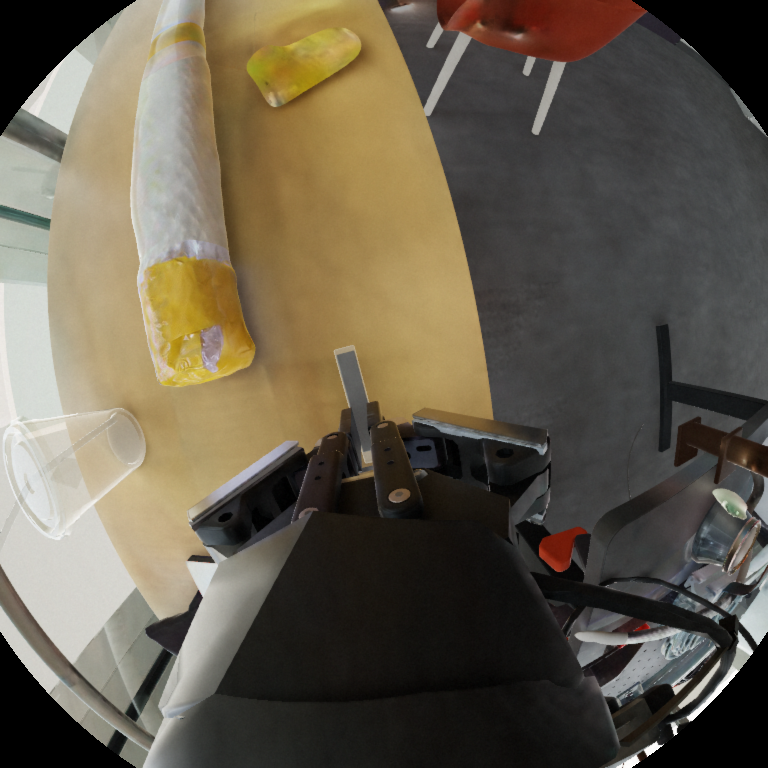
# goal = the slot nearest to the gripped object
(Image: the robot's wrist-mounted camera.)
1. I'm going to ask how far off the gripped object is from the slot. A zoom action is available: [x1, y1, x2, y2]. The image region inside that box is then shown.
[310, 410, 420, 520]
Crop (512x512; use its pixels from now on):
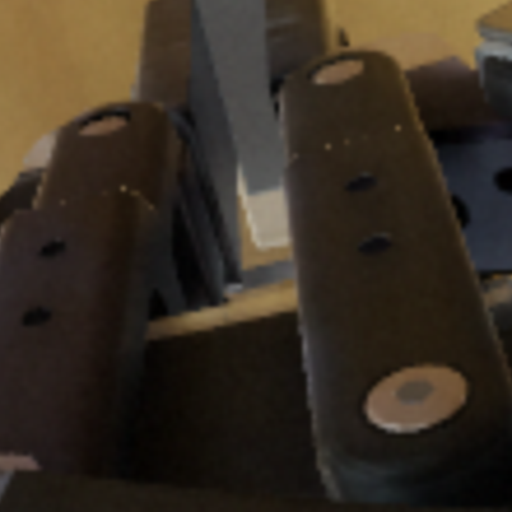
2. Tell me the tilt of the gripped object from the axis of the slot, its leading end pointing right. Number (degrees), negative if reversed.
-1
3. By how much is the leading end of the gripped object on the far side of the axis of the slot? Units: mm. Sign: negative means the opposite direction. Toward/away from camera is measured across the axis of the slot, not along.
0
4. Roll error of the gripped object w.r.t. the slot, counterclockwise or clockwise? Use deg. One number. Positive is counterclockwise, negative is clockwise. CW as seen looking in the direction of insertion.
-1
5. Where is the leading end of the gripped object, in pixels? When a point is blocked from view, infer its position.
[301, 236]
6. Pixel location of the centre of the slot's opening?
[281, 270]
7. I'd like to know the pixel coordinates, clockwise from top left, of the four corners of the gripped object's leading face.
[258, 240], [344, 219], [345, 231], [257, 252]
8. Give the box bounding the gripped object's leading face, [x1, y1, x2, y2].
[257, 219, 345, 252]
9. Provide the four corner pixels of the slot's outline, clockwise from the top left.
[226, 273], [336, 245], [337, 267], [224, 296]
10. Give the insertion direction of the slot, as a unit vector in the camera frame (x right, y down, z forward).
[0.27, 0.95, 0.14]
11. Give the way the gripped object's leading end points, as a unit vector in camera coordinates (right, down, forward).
[0.24, 0.96, 0.17]
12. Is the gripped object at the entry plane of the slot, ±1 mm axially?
no
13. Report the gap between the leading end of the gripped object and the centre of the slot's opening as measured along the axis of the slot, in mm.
4
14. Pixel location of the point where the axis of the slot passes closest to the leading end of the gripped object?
[273, 246]
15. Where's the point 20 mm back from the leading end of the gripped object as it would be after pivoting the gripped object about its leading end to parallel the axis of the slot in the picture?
[257, 93]
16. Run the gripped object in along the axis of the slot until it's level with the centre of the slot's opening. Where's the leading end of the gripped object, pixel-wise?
[309, 260]
